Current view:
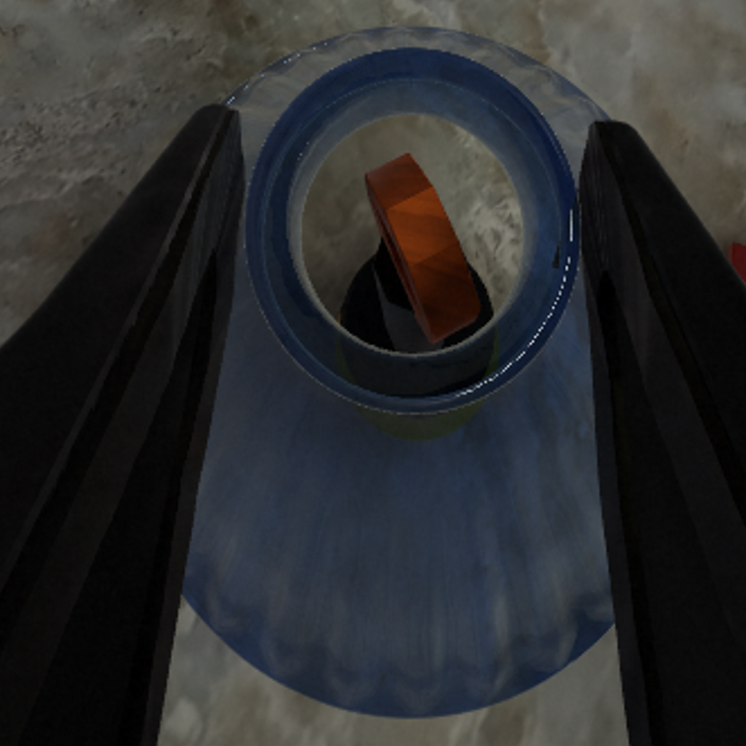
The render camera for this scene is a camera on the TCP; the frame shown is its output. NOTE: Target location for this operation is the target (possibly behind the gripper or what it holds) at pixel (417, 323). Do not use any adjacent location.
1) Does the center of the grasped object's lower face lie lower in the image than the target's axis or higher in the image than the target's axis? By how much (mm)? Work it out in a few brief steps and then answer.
Lower end at [408, 307], target at [417, 323]
Gap along the axis ≈ 22.5 mm
Pushed straight on, it lands at [408, 323]
Its miss has a component of 0.2 px toward the top of the picture
Scale that way ≈ 6.17 px/mm
Offset = 0.2 / 6.17 = 0.0 mm
Answer: 0.0 mm

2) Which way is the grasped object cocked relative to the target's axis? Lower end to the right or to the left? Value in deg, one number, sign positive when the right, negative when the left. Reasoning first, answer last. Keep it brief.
Lower end at [408, 307]
50 mm back along its center line: [410, 259]
If it were straight, that would be at [406, 253]
The difference has a component of 3.7 px to the right
At about 8.32 px/mm, that's 3.7 / 8.32 = 0.4 mm
Its top leans asin(0.4 / 50) = 0° that way
Answer: 0

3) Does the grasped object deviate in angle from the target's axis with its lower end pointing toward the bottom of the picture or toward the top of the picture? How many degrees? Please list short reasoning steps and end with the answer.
Lower end at [408, 307]
50 mm back along its center line: [410, 259]
If it were straight, that would be at [406, 253]
The difference has a component of 6.2 px toward the bottom of the picture
At about 9.19 px/mm, that's 6.2 / 9.19 = 0.7 mm
Its top leans asin(0.7 / 50) = 1° that way, so its lower end points toward the top of the picture
Answer: 1° up

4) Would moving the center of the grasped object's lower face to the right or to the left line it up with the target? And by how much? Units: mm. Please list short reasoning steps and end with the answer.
Lower end at [408, 307], target at [417, 323]
Gap along the axis ≈ 22.5 mm
Pushed straight on, it lands at [408, 323]
Its miss has a component of 8.5 px to the left
Scale that way ≈ 5.37 px/mm
Offset = 8.5 / 5.37 = 1.6 mm
Answer: 1.6 mm right

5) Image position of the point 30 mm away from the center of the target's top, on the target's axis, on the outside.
[418, 301]
